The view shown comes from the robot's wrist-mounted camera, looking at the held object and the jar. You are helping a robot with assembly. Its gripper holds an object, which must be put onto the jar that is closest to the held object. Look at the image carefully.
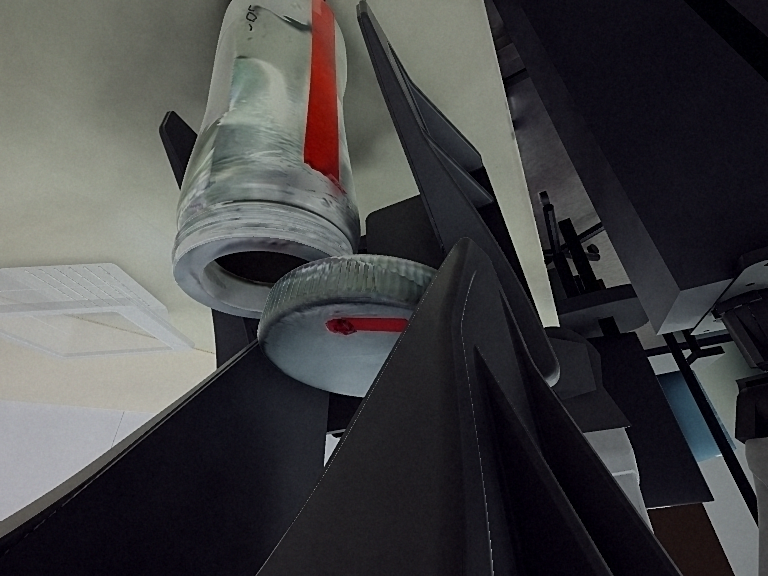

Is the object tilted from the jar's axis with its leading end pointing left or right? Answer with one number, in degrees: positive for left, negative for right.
-10
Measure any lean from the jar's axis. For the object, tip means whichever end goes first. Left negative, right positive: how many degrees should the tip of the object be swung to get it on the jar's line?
-10°
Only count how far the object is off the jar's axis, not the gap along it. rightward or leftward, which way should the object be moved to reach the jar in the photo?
leftward
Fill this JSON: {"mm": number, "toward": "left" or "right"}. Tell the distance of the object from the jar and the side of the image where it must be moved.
{"mm": 26.6, "toward": "left"}
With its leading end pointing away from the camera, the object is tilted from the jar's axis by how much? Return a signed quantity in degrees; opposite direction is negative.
+7
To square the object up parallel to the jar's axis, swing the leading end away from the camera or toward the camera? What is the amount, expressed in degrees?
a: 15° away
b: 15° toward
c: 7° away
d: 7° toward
d
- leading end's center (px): (373, 322)
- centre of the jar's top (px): (269, 286)
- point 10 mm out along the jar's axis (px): (266, 321)
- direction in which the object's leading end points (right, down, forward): [0.06, -0.80, 0.60]
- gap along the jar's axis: 12.8 mm
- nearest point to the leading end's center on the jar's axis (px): (265, 331)
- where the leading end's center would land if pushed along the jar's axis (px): (370, 279)
